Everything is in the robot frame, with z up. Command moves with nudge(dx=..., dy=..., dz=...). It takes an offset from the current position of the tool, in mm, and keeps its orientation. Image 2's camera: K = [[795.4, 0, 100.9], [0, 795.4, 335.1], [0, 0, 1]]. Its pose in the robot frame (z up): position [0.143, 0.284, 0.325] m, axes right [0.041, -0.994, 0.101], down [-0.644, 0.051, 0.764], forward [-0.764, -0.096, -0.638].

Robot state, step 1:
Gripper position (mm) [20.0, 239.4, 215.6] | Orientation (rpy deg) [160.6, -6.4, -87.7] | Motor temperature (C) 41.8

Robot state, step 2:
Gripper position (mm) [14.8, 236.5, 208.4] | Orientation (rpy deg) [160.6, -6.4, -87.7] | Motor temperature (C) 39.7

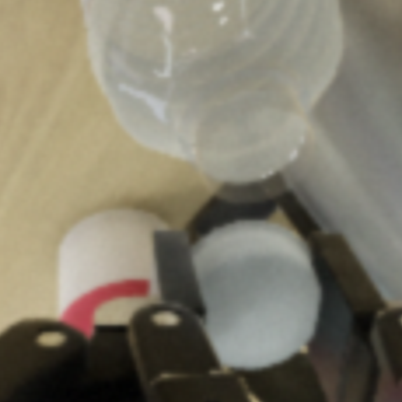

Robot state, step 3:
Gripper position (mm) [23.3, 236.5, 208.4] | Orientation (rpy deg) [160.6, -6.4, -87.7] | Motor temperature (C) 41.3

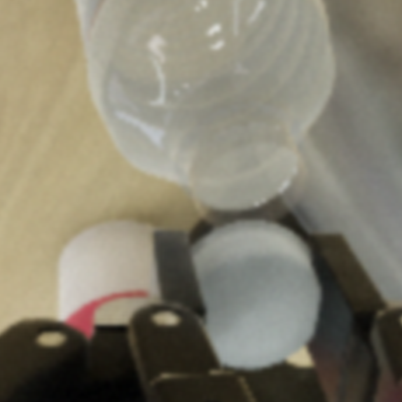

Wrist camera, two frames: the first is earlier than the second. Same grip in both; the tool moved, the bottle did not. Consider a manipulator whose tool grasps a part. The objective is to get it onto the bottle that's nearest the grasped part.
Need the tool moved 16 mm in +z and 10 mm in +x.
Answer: nudge(dx=10.0, dy=0.0, dz=16.0)
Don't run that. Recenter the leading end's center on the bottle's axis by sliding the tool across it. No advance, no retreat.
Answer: nudge(dx=4.5, dy=-5.8, dz=0.0)
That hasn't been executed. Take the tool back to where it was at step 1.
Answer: nudge(dx=-3.3, dy=2.9, dz=7.2)
